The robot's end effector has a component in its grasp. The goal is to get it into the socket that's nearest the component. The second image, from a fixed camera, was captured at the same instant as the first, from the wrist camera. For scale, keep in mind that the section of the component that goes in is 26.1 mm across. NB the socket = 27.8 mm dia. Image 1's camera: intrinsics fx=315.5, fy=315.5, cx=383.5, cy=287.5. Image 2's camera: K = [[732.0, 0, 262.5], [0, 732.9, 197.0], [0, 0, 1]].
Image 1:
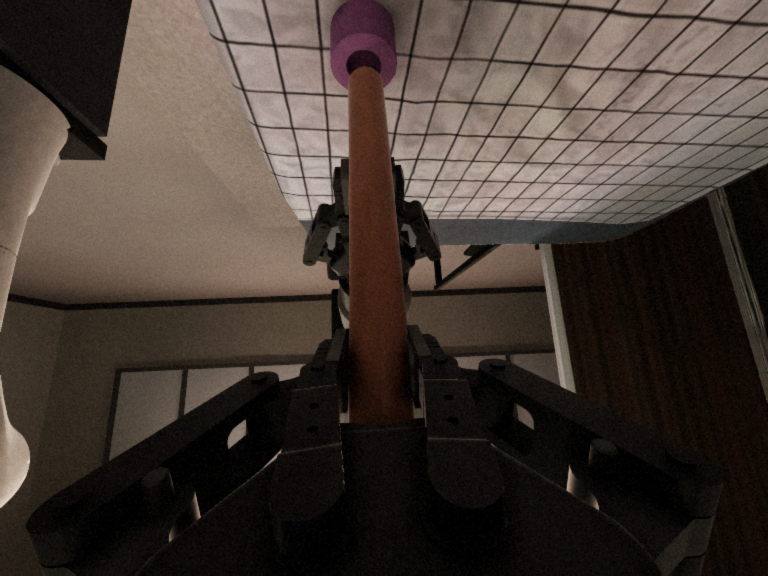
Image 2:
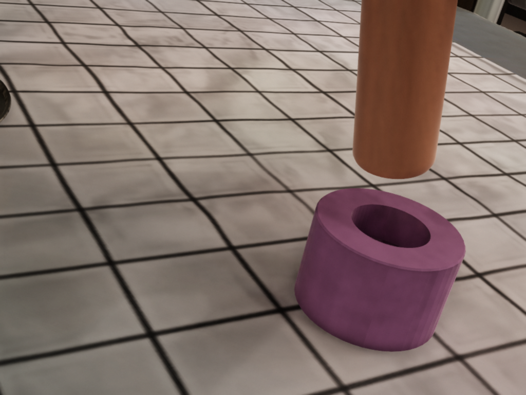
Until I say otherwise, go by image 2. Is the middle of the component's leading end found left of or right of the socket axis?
Left
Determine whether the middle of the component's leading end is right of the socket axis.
No
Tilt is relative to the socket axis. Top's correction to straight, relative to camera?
12° away from the camera.
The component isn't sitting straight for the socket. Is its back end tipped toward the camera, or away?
Toward
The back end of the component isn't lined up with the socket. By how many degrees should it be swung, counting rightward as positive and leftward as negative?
+10°
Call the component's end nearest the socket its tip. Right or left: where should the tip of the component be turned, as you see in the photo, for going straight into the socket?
left
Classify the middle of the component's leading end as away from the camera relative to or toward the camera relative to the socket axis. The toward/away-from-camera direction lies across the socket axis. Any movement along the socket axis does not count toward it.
Toward
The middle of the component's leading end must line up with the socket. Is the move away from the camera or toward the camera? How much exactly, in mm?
Away, 6 mm
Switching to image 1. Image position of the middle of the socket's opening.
[363, 66]
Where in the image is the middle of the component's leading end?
[365, 84]
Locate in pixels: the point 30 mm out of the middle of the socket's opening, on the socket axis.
[365, 98]
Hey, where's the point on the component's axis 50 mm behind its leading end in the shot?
[367, 127]
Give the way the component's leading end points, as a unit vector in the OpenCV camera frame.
[-0.05, -0.88, 0.48]
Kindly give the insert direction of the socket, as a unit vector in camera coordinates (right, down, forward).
[-0.04, -0.97, 0.23]
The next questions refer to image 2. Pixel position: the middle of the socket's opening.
[390, 225]
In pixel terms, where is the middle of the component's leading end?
[393, 158]
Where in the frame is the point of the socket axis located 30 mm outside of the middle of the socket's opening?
[417, 145]
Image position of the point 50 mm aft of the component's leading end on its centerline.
[409, 6]
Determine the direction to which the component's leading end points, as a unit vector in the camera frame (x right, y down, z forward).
[0.02, 0.81, 0.59]
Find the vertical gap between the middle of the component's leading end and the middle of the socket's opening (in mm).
26 mm
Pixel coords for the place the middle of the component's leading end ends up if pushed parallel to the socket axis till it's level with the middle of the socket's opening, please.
[371, 227]
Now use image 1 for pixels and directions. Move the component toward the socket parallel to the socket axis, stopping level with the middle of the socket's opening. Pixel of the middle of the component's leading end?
[364, 56]
